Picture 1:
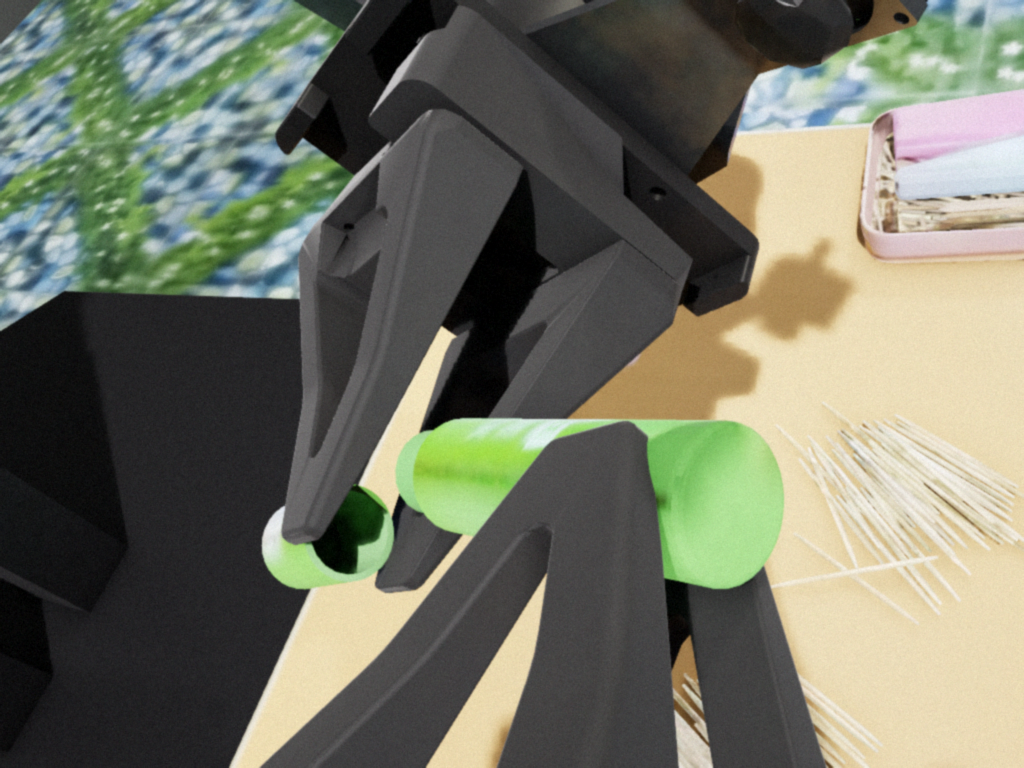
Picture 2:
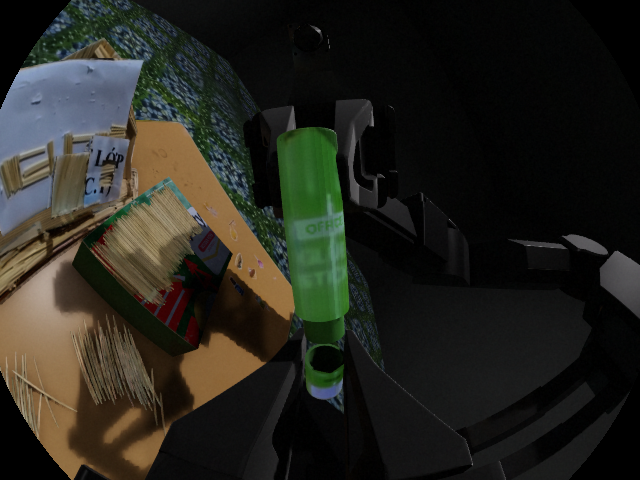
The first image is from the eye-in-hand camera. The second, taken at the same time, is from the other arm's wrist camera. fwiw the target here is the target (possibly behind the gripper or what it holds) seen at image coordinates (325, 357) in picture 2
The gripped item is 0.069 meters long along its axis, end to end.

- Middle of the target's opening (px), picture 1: (349, 531)
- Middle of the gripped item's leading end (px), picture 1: (432, 471)
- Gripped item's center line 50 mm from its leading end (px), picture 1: (623, 492)
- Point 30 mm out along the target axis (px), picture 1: (423, 511)
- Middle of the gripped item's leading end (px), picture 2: (324, 332)
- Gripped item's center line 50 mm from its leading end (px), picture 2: (311, 192)
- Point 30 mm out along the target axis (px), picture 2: (327, 308)
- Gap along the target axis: 25.6 mm
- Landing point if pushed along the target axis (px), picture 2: (323, 372)
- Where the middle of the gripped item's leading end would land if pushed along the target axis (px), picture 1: (370, 493)
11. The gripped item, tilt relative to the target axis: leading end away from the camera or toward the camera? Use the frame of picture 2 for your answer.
Toward
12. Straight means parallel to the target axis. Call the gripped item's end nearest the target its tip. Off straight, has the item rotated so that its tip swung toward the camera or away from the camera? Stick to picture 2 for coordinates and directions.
Toward the camera
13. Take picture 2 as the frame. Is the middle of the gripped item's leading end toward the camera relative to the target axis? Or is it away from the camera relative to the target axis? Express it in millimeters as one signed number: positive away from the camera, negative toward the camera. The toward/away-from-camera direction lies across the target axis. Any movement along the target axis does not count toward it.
-8.8
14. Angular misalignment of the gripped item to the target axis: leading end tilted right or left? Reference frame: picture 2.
Right
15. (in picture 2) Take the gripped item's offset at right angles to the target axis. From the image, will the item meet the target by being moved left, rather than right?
No
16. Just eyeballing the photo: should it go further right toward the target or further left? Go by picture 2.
It should go further right.
